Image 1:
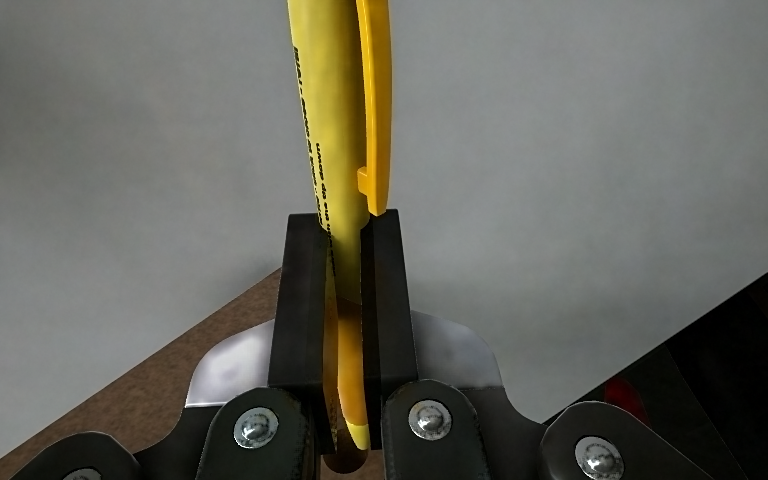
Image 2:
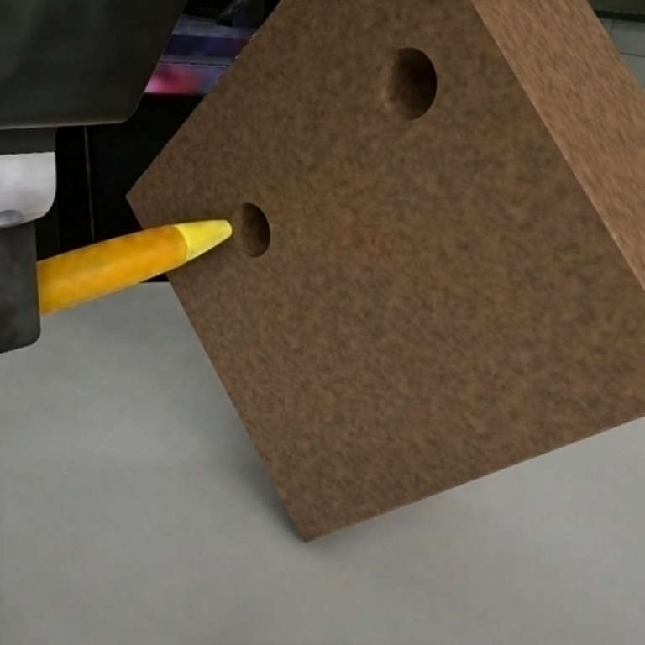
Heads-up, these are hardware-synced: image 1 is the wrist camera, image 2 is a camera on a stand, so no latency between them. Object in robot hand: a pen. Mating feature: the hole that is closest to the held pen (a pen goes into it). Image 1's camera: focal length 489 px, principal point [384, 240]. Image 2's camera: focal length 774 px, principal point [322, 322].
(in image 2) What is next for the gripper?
Swing the pen's tail end 4 degrees toward the top of the picture and 2 degrees nearer to the camera, pivoting on its leading end. Shift the pen 1.7 mm toward the bottom of the picture and 4.9 mm nearer to the camera. Then push it straight in.
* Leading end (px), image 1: [363, 443]
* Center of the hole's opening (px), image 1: [345, 450]
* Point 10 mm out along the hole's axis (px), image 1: [342, 432]
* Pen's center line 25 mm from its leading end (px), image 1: [358, 387]
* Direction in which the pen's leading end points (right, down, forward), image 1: [0.02, 0.80, 0.60]
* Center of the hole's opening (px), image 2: [250, 230]
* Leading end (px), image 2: [226, 228]
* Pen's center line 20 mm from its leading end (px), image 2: [158, 250]
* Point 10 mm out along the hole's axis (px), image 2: [218, 237]
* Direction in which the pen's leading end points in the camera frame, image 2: [0.66, -0.32, 0.68]
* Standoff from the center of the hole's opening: 2.8 mm
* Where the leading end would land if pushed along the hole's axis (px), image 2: [235, 226]
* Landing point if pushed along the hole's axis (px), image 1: [364, 447]
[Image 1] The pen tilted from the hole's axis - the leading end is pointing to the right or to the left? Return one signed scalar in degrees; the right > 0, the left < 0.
-1
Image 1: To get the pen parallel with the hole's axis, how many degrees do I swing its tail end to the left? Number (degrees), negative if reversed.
1
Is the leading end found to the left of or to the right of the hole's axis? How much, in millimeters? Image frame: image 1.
5.2 mm right
